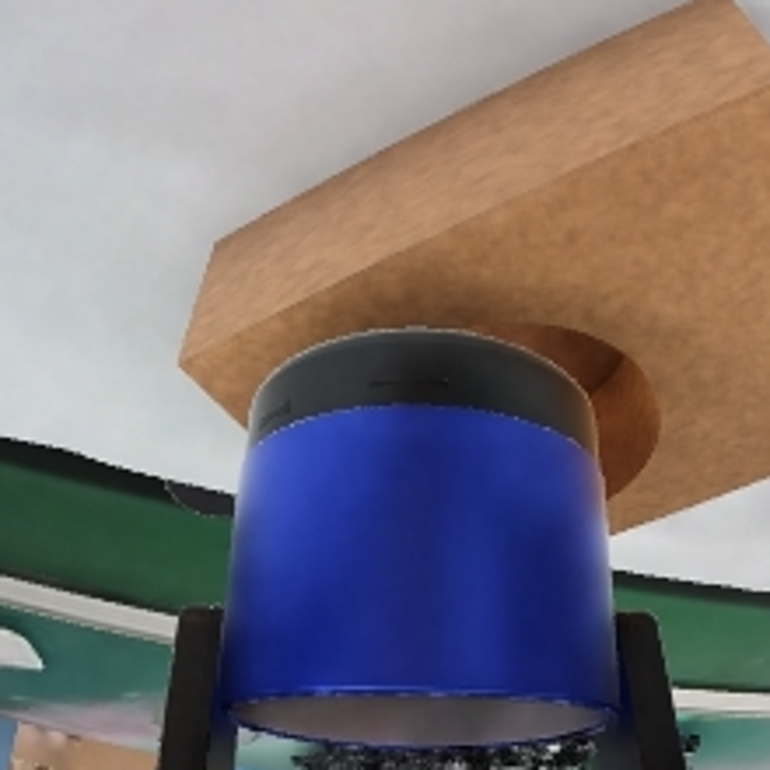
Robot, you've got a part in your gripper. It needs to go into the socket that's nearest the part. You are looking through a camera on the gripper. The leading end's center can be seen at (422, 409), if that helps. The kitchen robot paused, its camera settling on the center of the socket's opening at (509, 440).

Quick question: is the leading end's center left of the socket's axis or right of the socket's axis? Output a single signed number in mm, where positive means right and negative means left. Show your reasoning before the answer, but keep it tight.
Leading end at (422, 409), socket at (509, 440)
Gap along the axis ≈ 13.6 mm
Pushed straight in, it lands at (423, 355)
Its miss has a component of 82.2 px left
Scale that way ≈ 5.22 px/mm
Offset = 82.2 / 5.22 = 15.7 mm
Answer: -15.7
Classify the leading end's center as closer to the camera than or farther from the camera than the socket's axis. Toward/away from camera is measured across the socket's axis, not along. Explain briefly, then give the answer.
Leading end at (422, 409), socket at (509, 440)
Gap along the axis ≈ 13.6 mm
Pushed straight in, it lands at (423, 355)
Its miss has a component of 88.6 px closer to the camera
Scale that way ≈ 3.67 px/mm
Offset = 88.6 / 3.67 = 24.1 mm
Answer: closer
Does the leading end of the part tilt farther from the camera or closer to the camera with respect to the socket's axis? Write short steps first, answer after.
If it were straight, the part would be seen about 46° from end-on
It's seen about 61° from end-on
Its rear end leans 61 - 46 = 15° farther from the camera, so its leading end points closer to the camera
Answer: closer
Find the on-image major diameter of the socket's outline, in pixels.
306 px
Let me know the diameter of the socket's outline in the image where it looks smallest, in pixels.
205 px
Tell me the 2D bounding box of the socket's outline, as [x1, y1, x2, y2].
[355, 322, 660, 530]
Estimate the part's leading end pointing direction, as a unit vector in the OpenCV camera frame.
[-0.03, -0.85, 0.53]
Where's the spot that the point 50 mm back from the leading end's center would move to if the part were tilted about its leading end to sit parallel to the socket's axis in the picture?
(423, 673)
